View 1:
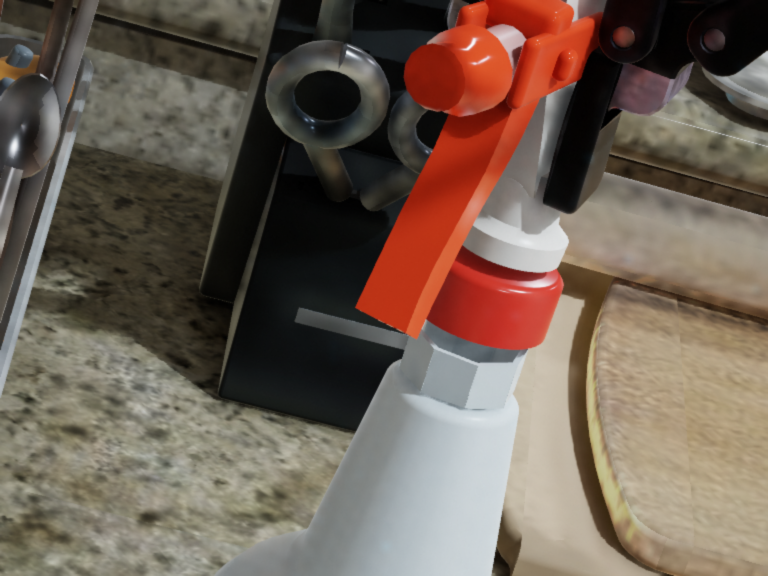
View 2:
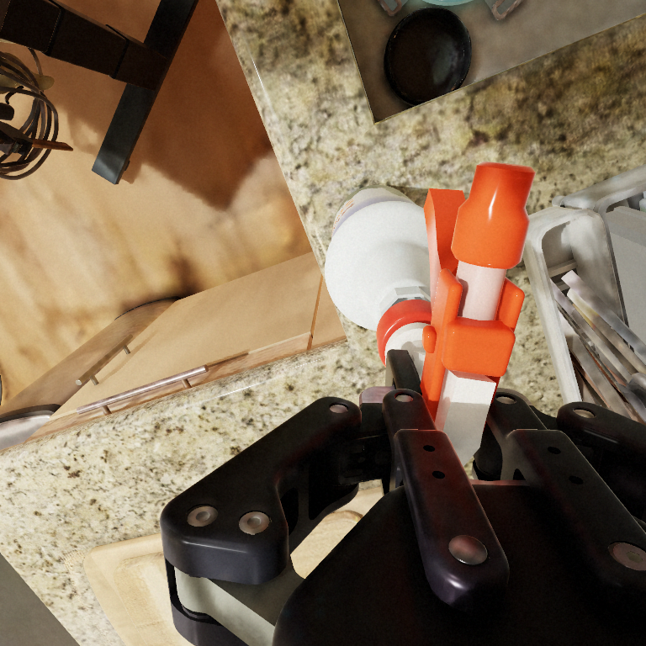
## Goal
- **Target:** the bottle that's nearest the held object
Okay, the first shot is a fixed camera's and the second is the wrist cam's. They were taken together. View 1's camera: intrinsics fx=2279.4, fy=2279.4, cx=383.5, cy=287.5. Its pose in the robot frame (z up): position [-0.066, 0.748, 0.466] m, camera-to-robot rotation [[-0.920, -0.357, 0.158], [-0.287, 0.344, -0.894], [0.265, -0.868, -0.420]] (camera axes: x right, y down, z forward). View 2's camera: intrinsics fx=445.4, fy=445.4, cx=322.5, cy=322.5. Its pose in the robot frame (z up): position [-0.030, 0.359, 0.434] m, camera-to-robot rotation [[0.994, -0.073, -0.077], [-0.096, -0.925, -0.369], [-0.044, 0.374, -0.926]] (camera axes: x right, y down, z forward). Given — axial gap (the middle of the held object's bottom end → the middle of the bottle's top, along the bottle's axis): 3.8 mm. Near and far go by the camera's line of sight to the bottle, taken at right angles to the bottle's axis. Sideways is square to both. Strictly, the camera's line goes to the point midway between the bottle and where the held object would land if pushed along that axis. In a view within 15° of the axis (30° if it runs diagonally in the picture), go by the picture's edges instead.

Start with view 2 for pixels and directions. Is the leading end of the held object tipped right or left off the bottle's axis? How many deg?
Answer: 1.2 degrees right
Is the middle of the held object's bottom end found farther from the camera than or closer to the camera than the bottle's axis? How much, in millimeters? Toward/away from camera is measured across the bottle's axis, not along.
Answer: 4.6 mm farther
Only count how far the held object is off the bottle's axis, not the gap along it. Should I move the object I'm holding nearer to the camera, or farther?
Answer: I should move it nearer.
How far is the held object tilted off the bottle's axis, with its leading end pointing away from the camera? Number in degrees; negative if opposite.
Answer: -2.1
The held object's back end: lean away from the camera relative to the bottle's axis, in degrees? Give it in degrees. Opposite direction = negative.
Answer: 2.1
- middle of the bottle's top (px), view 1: [470, 336]
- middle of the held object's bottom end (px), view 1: [477, 313]
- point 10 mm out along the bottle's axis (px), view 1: [483, 298]
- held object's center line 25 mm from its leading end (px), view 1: [510, 216]
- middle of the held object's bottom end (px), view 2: [412, 333]
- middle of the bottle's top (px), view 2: [409, 321]
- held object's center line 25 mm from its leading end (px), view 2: [421, 360]
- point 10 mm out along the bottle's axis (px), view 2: [412, 329]
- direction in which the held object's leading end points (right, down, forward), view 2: [0.05, -0.41, 0.91]
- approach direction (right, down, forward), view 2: [0.04, -0.37, 0.93]
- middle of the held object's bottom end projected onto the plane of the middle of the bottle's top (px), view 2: [411, 330]
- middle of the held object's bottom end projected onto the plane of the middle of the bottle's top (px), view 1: [472, 328]
